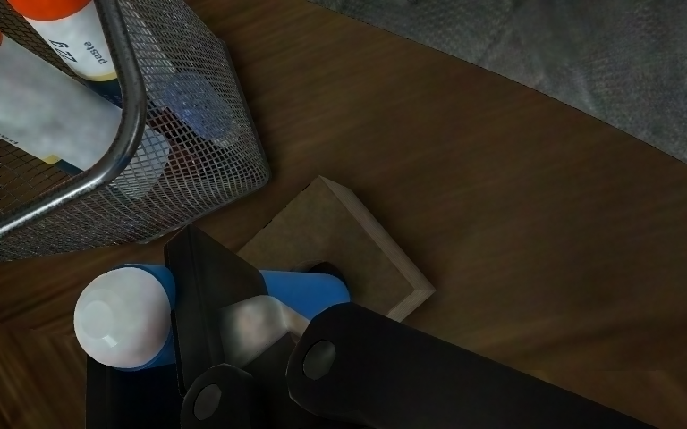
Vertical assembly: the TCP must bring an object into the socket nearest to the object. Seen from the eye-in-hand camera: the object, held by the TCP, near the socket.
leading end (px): (324, 301)
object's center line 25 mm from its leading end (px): (292, 304)
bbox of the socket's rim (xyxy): [280, 259, 348, 332]
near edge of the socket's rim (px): (348, 294)
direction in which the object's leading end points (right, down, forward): [0.32, 0.09, 0.94]
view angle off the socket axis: 21°
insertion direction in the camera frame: [0.33, 0.11, 0.94]
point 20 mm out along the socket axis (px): (288, 295)
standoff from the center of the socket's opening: 4.1 mm
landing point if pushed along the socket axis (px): (328, 301)
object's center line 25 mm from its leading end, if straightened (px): (291, 303)
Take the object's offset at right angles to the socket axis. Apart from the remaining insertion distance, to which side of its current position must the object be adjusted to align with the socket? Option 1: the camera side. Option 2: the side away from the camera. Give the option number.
2
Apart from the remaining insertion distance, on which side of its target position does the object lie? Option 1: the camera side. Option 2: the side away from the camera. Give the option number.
1
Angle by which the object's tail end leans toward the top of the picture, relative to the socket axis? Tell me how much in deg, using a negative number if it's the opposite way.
-1
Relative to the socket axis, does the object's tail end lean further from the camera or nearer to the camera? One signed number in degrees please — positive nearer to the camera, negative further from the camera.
0
